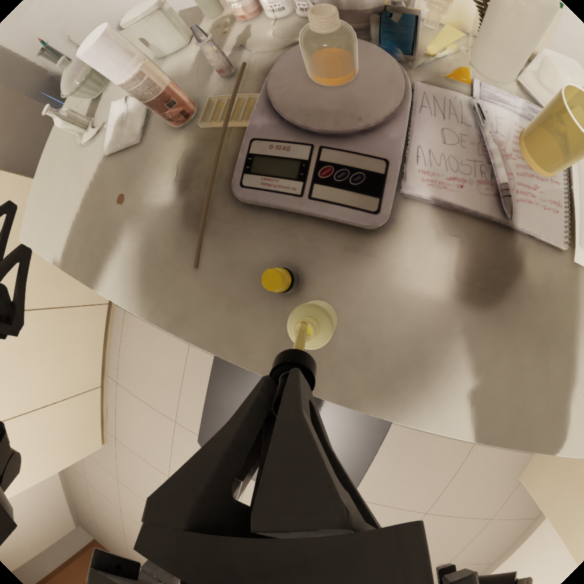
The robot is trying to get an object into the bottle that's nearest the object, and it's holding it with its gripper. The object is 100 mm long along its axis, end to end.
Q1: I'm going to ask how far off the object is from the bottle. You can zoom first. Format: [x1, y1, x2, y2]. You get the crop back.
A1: [250, 260, 350, 360]
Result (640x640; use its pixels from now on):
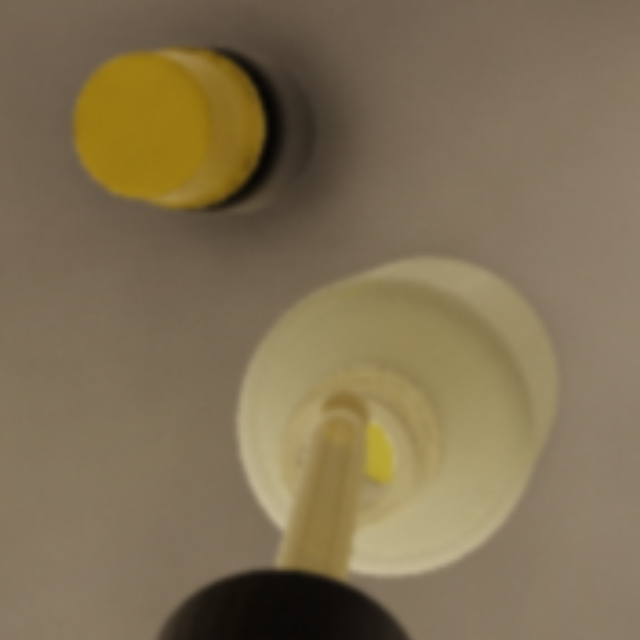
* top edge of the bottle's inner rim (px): [346, 414]
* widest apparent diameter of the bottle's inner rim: 97 px
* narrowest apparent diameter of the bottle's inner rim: 93 px

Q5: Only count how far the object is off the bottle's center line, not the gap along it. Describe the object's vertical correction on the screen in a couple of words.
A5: Move it down
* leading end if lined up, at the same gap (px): [341, 466]
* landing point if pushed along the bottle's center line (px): [350, 401]

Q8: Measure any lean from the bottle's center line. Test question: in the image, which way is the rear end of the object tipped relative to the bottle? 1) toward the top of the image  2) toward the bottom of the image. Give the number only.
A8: 2
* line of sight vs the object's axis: 23°
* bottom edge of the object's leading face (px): [346, 427]
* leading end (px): [346, 404]
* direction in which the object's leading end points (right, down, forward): [0.12, -0.28, 0.95]
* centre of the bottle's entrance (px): [346, 462]
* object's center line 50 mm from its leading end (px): [301, 622]
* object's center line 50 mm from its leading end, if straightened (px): [237, 482]
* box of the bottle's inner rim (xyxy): [299, 414, 393, 509]

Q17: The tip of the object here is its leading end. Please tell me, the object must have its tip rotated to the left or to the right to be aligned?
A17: To the right.

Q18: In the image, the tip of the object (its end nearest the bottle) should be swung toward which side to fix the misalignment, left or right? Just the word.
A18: right
